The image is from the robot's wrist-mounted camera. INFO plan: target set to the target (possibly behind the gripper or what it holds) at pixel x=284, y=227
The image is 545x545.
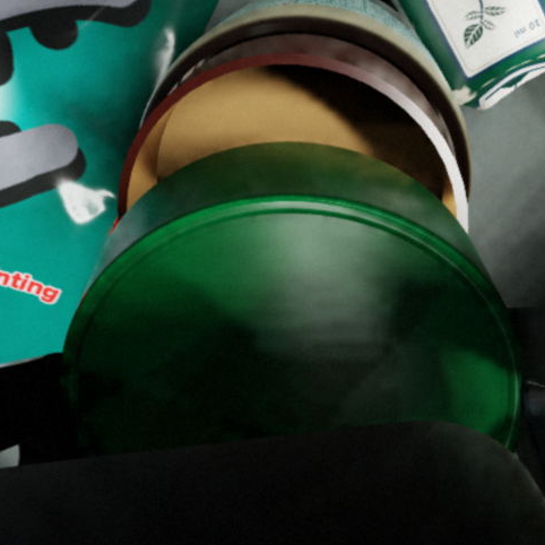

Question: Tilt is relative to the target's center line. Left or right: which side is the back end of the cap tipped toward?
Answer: Right
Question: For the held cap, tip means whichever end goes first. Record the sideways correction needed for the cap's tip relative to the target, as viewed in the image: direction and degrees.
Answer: Right, 7°
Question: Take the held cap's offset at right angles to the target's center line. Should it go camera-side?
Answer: Yes.
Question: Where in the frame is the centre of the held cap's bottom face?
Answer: (285, 329)
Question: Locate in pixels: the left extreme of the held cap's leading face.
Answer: (89, 298)
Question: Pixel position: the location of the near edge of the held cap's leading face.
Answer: (324, 143)
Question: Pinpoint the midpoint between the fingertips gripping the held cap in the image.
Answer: (287, 371)
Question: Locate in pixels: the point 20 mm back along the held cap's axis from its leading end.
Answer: (287, 408)
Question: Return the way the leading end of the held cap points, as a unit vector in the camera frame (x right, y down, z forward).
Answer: [0.07, -0.38, 0.92]
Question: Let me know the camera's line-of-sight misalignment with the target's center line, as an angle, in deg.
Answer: 25°
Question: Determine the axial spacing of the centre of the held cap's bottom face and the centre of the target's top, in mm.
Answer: 6.0 mm
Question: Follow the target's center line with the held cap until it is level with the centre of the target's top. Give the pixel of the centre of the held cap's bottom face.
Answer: (288, 311)
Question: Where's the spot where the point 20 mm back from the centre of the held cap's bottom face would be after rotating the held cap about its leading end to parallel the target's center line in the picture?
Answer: (271, 406)
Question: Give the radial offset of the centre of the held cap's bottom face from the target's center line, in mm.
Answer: 16.2 mm
